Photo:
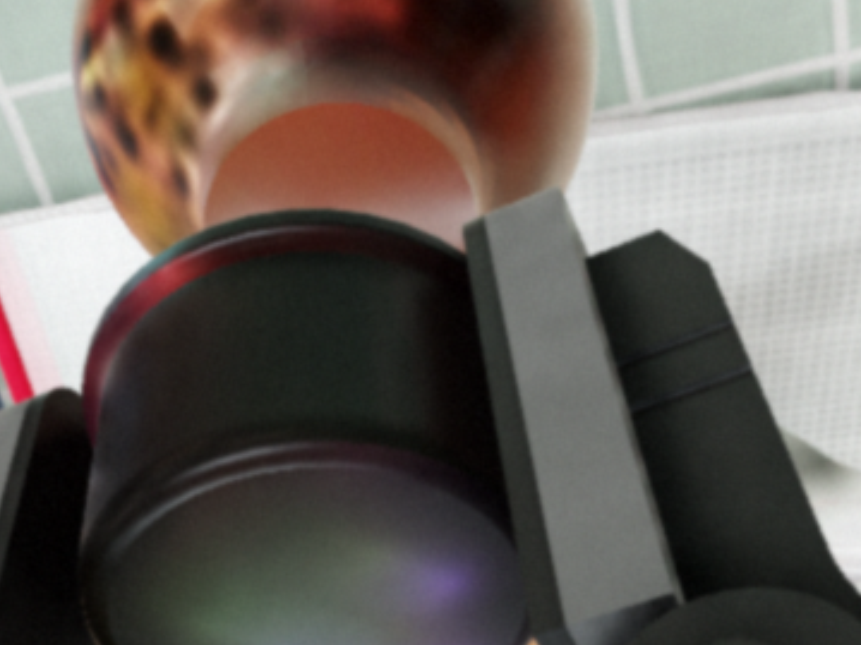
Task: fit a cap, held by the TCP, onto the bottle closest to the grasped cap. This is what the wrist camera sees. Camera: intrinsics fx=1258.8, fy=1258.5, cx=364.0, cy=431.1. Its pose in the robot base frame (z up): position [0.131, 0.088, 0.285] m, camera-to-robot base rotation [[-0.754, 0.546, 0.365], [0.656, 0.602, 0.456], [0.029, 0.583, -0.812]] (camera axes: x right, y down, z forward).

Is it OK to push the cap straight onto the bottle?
No. Tilt the cap's back end 7.2° to the near side, pivoting on its leading end. Move the cap 0.26 cm right and 0.20 cm to the far side. Then push it straight on.
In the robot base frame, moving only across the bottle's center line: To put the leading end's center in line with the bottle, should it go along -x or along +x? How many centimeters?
0.07 cm -x
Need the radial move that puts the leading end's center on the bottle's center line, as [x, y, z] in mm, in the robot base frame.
[-0.7, 3.2, 0.0]
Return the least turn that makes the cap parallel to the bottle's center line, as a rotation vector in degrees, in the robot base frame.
[6, -4, 0]
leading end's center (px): [311, 396]
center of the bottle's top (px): [340, 234]
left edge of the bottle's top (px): [201, 235]
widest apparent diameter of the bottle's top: 275 px
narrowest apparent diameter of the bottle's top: 247 px
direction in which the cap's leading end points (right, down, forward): [-0.05, -0.68, 0.73]
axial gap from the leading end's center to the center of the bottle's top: 3.03 cm
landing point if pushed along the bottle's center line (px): [312, 216]
